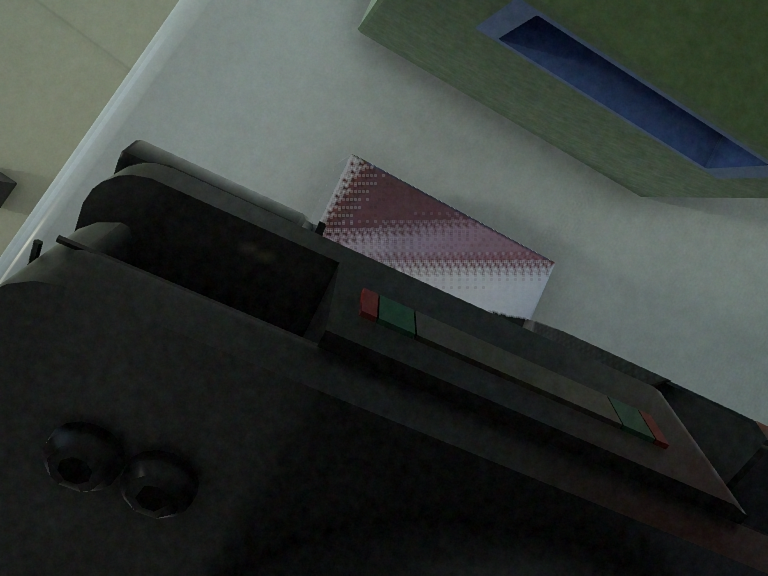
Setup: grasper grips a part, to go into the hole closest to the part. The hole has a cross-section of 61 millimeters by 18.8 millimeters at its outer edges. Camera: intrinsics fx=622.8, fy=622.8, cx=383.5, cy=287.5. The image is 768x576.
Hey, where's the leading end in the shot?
[446, 212]
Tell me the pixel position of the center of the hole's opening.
[632, 101]
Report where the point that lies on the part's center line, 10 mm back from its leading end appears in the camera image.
[430, 248]
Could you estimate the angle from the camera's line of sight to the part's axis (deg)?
78
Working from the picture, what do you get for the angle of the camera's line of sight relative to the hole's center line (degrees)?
69
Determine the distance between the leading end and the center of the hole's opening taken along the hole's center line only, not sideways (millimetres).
36.2
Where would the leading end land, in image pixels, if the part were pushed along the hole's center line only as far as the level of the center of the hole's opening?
[510, 81]
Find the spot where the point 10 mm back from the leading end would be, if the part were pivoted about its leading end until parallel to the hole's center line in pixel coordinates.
[429, 248]
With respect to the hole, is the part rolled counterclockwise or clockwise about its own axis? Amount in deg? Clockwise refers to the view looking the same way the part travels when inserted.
1 degree clockwise
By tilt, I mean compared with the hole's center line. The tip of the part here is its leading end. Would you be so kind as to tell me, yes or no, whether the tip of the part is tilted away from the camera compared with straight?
Yes
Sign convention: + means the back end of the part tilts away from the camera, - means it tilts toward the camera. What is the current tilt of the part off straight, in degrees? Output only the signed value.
-6
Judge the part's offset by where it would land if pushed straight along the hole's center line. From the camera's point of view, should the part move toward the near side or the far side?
Toward the near side.
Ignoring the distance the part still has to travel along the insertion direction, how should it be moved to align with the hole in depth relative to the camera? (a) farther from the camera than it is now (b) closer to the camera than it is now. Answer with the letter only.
b
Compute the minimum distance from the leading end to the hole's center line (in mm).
33.1
